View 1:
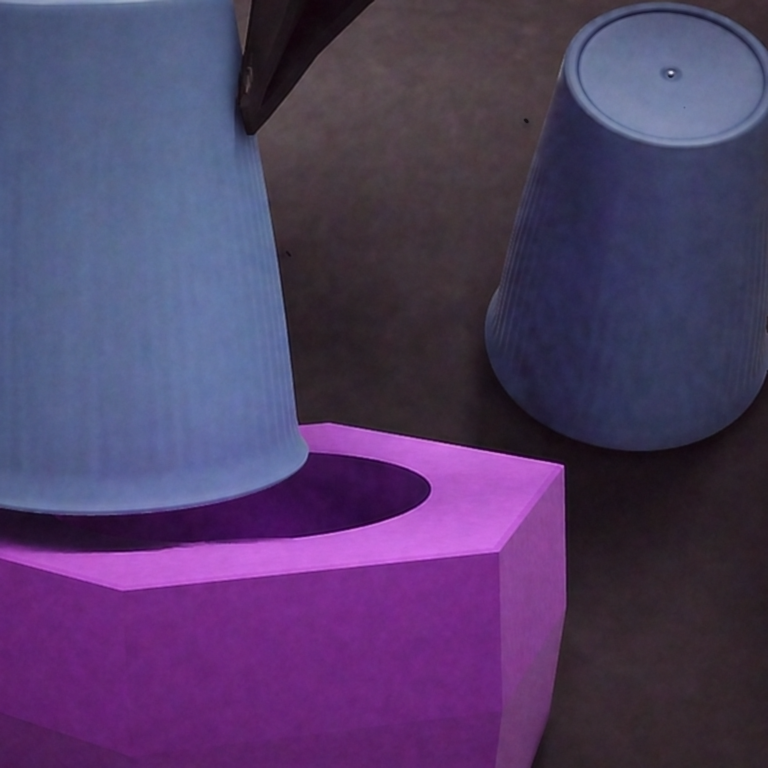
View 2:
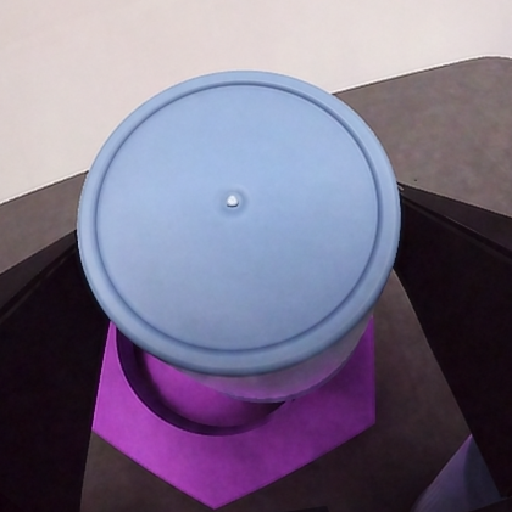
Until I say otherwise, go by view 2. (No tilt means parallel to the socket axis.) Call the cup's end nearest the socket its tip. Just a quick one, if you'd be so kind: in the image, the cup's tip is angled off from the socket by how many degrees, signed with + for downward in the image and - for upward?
+3°
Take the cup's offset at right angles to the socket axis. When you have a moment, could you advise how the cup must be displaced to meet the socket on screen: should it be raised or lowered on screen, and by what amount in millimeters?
Lowered, 15.1 mm
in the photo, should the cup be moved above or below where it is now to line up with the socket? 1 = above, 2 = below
2
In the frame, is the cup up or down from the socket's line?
It's up from the line in the frame.
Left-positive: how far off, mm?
-22.5 mm
